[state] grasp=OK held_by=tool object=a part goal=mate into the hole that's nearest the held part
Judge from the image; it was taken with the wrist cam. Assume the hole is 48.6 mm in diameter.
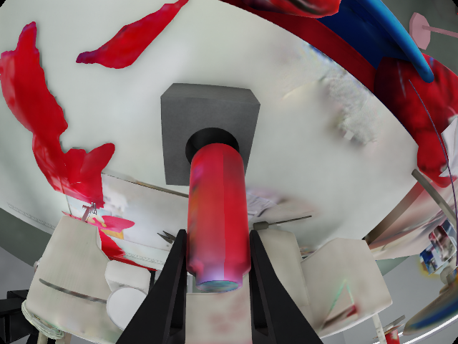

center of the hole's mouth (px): (212, 152)
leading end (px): (217, 164)
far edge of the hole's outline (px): (212, 173)
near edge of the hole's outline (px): (212, 127)
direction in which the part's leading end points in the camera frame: [-0.05, -0.62, 0.78]
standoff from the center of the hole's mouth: 3 mm
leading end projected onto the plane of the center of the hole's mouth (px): (217, 162)
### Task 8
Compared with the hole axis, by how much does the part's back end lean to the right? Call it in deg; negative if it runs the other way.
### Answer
-0.8
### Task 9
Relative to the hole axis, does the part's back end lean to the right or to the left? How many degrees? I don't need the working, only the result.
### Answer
0.8 degrees left
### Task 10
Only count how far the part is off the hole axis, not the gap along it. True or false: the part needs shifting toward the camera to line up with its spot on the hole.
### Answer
True
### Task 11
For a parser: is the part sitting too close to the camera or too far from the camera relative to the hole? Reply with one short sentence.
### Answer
It is too far from the camera.
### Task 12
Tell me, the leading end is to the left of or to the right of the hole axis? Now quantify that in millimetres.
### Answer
4 mm right
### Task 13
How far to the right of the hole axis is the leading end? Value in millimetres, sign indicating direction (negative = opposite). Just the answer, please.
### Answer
+4
